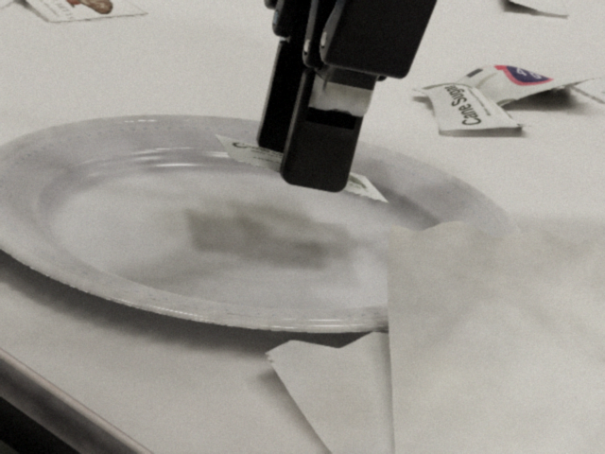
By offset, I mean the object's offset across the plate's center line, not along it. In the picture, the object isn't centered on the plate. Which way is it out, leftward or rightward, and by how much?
Rightward, 15 mm
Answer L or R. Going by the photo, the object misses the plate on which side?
R
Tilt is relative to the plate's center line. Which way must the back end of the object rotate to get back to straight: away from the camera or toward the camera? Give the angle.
Toward the camera, 10°
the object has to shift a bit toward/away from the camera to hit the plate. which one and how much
away, 6 mm
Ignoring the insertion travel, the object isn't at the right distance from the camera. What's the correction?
Move it farther from the camera.
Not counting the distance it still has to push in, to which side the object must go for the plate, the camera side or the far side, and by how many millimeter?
To the far side, 6 mm.
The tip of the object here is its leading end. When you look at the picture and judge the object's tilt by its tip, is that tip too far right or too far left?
The tip is too far left.
